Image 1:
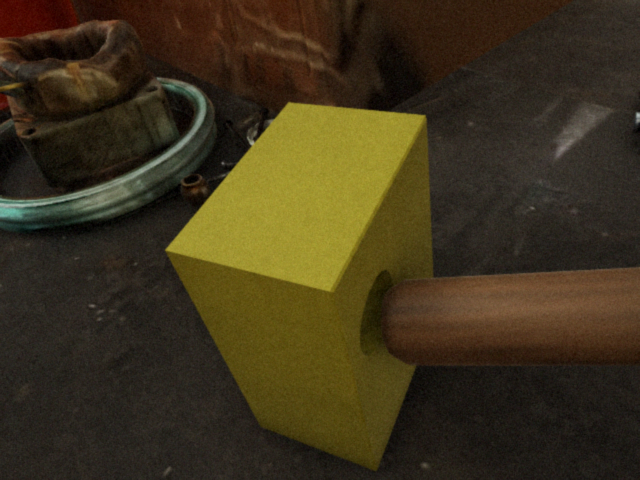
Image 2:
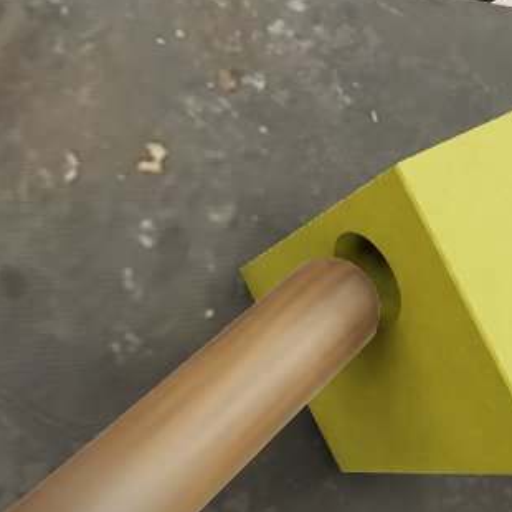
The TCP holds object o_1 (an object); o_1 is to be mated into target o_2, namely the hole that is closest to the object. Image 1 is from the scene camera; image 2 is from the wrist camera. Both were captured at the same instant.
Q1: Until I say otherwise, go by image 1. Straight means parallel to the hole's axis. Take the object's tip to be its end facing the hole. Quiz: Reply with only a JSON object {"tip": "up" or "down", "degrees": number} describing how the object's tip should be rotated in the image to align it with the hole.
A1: {"tip": "up", "degrees": 15.2}

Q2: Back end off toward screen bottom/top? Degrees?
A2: Toward screen top, 15.2°

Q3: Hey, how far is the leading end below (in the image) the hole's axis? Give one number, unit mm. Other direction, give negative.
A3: +1.5

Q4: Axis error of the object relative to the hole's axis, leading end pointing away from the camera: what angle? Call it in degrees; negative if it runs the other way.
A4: +3.9

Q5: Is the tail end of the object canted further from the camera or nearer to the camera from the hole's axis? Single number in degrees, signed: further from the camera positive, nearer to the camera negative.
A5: -3.9

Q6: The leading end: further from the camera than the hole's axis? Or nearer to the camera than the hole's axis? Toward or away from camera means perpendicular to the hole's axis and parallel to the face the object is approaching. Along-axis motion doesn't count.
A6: further

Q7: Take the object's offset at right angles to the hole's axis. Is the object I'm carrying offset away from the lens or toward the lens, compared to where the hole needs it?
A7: It's offset away from the lens.

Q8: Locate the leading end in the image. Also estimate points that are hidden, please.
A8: (390, 322)

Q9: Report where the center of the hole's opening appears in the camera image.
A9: (377, 312)

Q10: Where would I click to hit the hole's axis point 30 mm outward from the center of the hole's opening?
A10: (494, 343)

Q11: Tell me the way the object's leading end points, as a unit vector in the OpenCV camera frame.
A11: [-0.90, 0.09, 0.43]

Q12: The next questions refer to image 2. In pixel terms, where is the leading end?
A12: (348, 290)

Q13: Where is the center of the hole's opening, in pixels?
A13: (365, 279)

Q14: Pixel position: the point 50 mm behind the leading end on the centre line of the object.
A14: (188, 436)

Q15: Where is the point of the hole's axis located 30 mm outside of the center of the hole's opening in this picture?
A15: (251, 341)

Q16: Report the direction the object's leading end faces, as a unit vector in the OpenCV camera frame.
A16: [0.58, -0.48, 0.66]

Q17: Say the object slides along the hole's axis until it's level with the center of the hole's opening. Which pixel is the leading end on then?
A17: (359, 284)

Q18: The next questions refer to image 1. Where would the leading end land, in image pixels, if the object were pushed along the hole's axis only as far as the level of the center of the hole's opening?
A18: (378, 319)

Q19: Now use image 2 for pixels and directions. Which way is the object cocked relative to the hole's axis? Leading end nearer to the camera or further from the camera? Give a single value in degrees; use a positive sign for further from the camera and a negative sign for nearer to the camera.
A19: +11.3

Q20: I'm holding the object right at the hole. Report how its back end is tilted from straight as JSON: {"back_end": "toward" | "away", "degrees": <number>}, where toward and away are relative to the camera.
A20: {"back_end": "toward", "degrees": 11.3}
